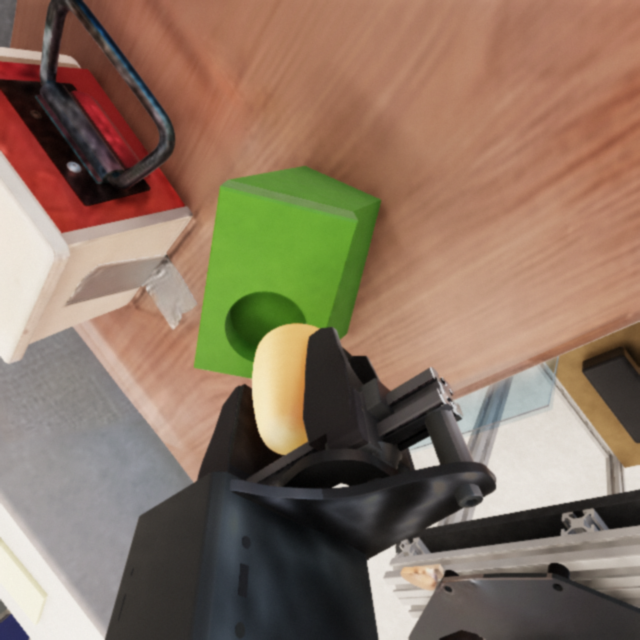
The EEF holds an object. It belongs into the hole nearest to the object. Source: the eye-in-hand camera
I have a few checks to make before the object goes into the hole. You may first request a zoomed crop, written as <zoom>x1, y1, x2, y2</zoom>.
<zoom>160, 220, 380, 440</zoom>
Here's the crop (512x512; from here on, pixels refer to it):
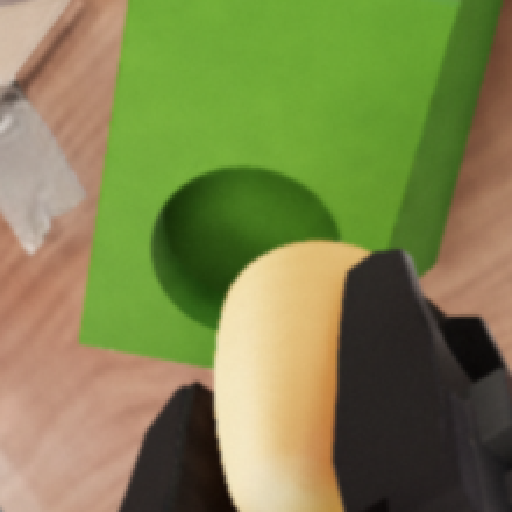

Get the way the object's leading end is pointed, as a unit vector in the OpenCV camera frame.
[0.06, -0.48, 0.88]

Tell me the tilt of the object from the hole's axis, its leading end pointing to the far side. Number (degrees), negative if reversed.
-3.8

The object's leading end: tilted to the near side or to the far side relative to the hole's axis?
near side

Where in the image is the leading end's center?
(326, 328)

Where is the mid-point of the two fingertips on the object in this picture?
(310, 357)

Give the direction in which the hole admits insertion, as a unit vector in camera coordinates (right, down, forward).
[-0.04, -0.43, 0.90]

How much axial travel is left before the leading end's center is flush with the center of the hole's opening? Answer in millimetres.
26.5 mm

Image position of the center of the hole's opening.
(247, 254)

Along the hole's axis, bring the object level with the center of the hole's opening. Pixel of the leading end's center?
(326, 256)

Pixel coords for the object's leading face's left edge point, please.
(223, 314)
